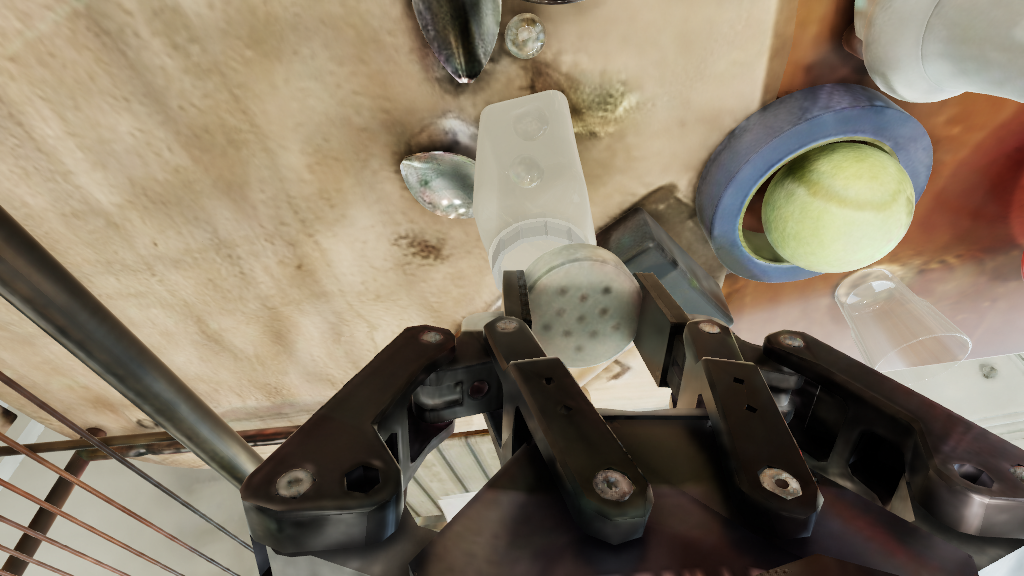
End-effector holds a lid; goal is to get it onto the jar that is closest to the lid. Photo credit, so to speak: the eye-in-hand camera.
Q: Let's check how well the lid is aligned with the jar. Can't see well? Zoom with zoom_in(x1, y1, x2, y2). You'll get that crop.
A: zoom_in(420, 170, 690, 440)
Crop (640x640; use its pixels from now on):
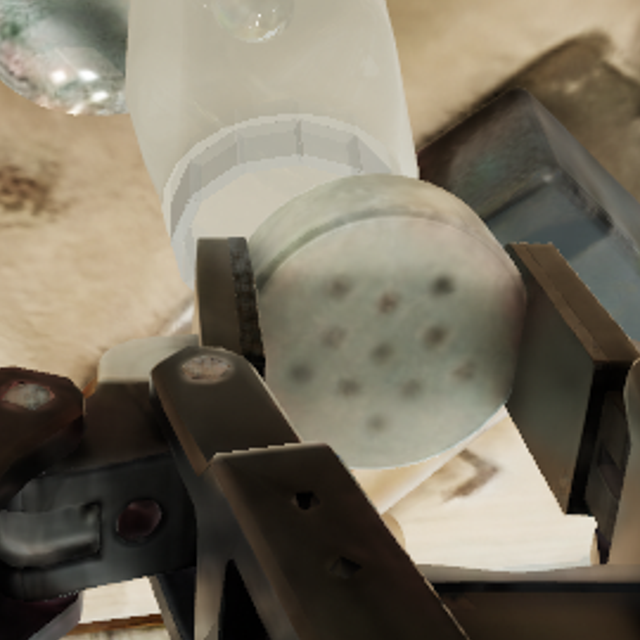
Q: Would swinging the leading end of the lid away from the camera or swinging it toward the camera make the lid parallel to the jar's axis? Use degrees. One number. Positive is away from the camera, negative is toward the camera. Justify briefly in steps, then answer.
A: Leading end at [363, 300]
10 mm back along its center line: [376, 329]
If it were straight, that would be at [371, 350]
The difference has a component of 16.7 px toward the camera
At about 4.74 px/mm, that's 16.7 / 4.74 = 3.5 mm
Its tail end leans asin(3.5 / 10) = 20° that way, so its leading end points away from the camera
Answer: -20
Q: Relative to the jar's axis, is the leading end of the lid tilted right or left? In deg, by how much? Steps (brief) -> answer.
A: Leading end at [363, 300]
10 mm back along its center line: [376, 329]
If it were straight, that would be at [371, 350]
The difference has a component of 6.5 px right
At about 7.16 px/mm, that's 6.5 / 7.16 = 0.9 mm
Its tail end leans asin(0.9 / 10) = 5° that way, so its leading end points left
Answer: 5° left
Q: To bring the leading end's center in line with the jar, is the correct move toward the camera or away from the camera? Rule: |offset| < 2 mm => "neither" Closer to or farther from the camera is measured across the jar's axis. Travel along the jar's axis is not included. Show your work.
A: Leading end at [363, 300], jar at [287, 245]
Gap along the axis ≈ 9.8 mm
Pushed straight on, it lands at [357, 254]
Its miss has a component of 17.1 px away from the camera
Scale that way ≈ 4.73 px/mm
Offset = 17.1 / 4.73 = 3.6 mm
Answer: toward
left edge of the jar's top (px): [172, 260]
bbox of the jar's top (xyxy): [171, 154, 402, 324]
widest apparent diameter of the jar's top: 231 px
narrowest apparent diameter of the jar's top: 168 px
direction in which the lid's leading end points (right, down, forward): [-0.06, -0.40, 0.92]
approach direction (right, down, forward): [-0.02, -0.70, 0.71]
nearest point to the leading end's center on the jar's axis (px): [291, 291]
